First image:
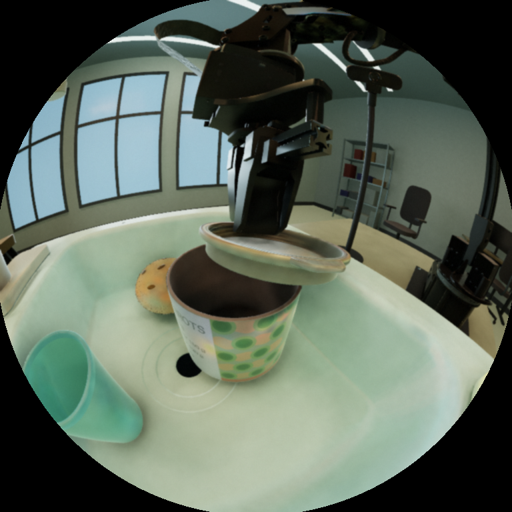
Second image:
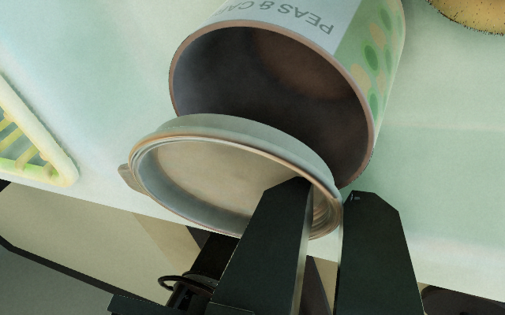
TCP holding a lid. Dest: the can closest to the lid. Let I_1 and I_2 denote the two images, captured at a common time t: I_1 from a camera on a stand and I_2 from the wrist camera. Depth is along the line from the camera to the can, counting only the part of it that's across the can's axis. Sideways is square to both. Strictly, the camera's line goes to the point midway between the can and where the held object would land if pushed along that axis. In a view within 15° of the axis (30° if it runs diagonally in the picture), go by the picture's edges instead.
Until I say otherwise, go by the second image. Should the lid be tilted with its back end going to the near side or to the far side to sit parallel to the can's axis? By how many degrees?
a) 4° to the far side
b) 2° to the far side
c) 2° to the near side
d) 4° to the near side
d

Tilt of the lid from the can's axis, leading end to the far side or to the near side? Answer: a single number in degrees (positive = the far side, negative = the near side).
-4

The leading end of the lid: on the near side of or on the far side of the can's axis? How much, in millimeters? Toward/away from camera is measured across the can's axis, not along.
17 mm to the far side

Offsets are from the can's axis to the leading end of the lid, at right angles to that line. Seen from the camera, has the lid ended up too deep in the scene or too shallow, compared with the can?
Too deep

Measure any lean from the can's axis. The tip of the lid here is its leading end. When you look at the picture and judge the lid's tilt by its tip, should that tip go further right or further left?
The tip should go further right.

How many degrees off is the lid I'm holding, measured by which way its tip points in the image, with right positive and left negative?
-12°

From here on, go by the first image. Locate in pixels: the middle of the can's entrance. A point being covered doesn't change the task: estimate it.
(234, 268)

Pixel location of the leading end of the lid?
(272, 255)

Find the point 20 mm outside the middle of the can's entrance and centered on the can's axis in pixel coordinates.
(235, 227)

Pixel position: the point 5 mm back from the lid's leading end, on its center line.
(274, 244)

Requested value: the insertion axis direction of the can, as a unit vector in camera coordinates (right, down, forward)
[-0.07, 0.88, 0.48]

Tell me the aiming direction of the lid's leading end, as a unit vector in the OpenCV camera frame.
[-0.16, 0.95, 0.28]

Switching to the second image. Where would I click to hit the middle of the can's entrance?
(262, 125)

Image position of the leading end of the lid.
(240, 174)

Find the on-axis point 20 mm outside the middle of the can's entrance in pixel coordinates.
(232, 174)

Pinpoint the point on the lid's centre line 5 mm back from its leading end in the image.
(236, 188)

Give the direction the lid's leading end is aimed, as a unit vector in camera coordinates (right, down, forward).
[0.23, -0.82, 0.52]

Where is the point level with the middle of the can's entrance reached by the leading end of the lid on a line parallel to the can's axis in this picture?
(250, 157)

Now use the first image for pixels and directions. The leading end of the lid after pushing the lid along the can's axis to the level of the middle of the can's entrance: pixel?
(270, 270)
